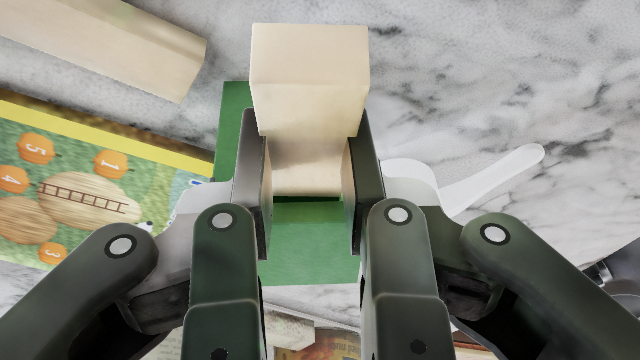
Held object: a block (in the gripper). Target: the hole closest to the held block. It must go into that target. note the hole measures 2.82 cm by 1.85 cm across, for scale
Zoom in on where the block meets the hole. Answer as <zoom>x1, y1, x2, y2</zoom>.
<zoom>140, 0, 440, 300</zoom>
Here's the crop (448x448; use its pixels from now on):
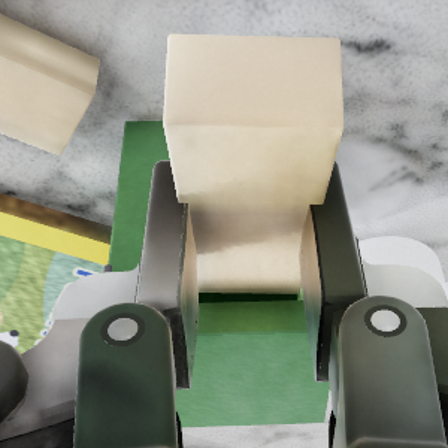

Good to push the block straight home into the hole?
No. Swing the block's tail end 19 deg farther from the camera, pivoting on its leading end. Roll it 2 deg counterclockwise, as seen from its tail end. Then push it straight in.

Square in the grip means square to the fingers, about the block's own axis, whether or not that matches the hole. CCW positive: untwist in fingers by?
+2°

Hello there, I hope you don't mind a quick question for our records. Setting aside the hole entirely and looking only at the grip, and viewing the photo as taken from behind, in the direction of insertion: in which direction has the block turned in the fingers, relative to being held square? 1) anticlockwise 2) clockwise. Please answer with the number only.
2
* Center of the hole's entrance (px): x=246, y=270
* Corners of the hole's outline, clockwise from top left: x=188, y=241, x=302, y=239, x=308, y=300, x=186, y=303
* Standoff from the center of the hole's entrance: 2.9 mm
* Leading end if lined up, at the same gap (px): x=246, y=262
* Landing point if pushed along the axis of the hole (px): x=248, y=271
